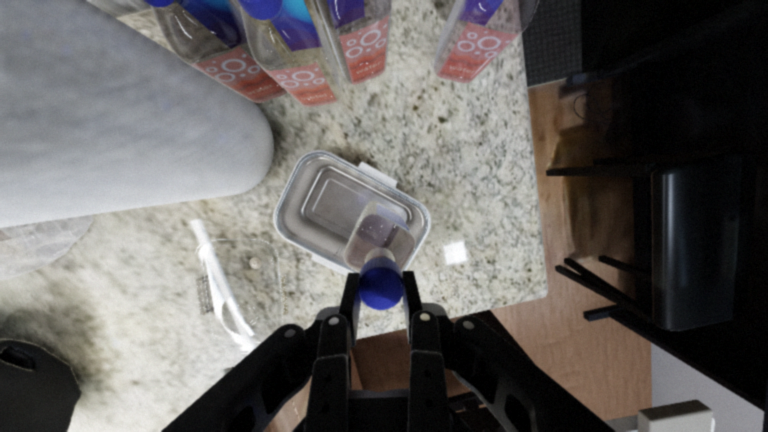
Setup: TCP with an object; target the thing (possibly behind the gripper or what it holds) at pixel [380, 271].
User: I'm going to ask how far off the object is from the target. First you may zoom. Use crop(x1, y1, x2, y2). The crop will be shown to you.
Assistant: crop(330, 220, 430, 320)
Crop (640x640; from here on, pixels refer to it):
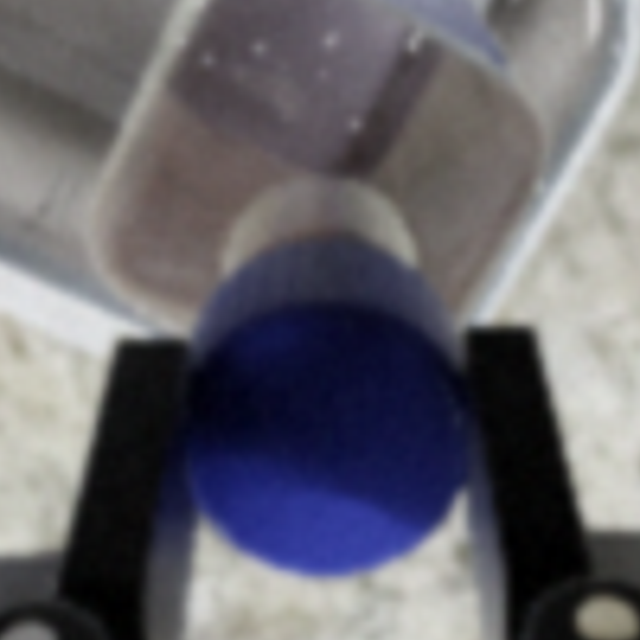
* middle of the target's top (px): [322, 328]
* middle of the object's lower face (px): [325, 371]
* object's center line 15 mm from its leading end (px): [326, 438]
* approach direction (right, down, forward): [-0.03, -0.18, 0.98]
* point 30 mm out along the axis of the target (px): [326, 452]
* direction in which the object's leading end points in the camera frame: [-0.02, -0.18, 0.98]
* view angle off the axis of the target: 24°
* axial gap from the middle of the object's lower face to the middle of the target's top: 0.0159 m
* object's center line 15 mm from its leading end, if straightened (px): [328, 438]
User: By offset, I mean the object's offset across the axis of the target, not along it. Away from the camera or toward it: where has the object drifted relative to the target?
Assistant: Toward it
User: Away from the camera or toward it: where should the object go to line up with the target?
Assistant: Away from it
